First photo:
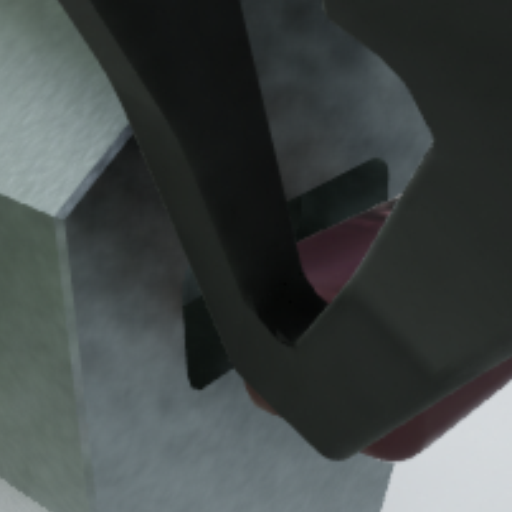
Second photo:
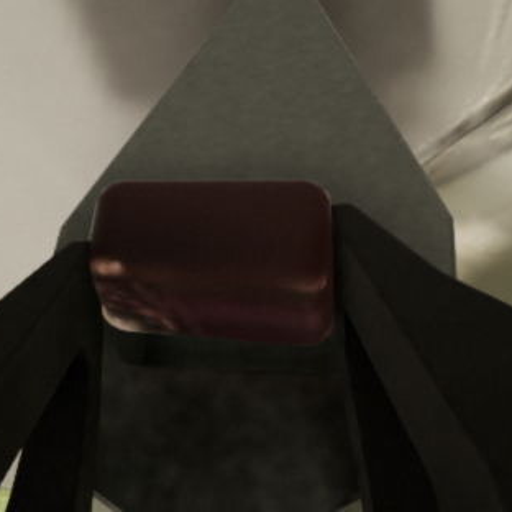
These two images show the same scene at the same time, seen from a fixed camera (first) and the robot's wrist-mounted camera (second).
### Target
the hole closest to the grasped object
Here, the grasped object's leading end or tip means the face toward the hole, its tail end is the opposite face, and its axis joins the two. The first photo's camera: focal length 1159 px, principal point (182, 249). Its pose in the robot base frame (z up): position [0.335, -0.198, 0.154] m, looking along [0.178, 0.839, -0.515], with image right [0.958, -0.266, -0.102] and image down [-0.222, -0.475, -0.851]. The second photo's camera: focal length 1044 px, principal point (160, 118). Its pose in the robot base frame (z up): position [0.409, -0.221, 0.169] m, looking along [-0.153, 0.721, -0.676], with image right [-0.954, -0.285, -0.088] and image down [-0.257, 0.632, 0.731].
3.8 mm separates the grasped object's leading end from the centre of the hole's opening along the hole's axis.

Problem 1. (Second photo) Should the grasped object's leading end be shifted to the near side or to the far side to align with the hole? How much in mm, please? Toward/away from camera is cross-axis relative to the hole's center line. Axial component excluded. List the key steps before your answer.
The second photo: leading end at (221, 295), hole at (233, 320)
The first photo: leading end at (329, 284), hole at (294, 264)
Let g be the gap along the axis, d the offset away from the second photo's camera, and s the offset to the right in the second photo
s ≈ -0.5 mm
In the second photo it looks 3.9 mm out along the axis: 0.56 g + 0.83 d = 3.9
In the first photo it looks 4.3 mm out along the axis: 0.83 g + 0.48 d - 0.29 s = 4.3
Solving: g = 3.8 mm, d = 2.2 mm
Answer: 2.2 mm to the near side

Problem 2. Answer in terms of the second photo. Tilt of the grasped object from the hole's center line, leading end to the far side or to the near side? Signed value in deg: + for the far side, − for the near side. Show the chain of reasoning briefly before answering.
If it were straight, the grasped object would be seen about 36° from end-on
It's seen about 26° from end-on
Its tail end leans 36 - 26 = 10° to the near side, so its leading end points to the far side
Answer: 10

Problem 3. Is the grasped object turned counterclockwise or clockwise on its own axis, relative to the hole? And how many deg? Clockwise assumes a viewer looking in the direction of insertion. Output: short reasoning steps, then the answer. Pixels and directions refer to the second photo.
Across its leading end, its midline runs from (117, 290) to (330, 301)
Matched to the hole, that would run from (116, 294) to (331, 296)
So it's rolled about 2° clockwise
Answer: 2° clockwise

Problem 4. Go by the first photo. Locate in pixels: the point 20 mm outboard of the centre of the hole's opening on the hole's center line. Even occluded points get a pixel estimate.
(454, 327)

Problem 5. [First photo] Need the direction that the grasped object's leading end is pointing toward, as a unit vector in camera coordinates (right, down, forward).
[-0.68, -0.15, 0.72]

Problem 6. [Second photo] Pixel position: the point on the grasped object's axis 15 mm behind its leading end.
(199, 250)

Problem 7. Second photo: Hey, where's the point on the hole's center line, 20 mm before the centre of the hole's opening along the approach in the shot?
(204, 237)

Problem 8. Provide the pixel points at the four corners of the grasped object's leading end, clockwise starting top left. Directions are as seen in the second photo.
(125, 245), (334, 253), (327, 350), (108, 336)

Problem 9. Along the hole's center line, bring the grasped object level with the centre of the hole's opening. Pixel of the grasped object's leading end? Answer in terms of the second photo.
(226, 309)

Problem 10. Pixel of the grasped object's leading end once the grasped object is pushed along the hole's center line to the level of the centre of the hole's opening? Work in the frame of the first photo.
(302, 273)
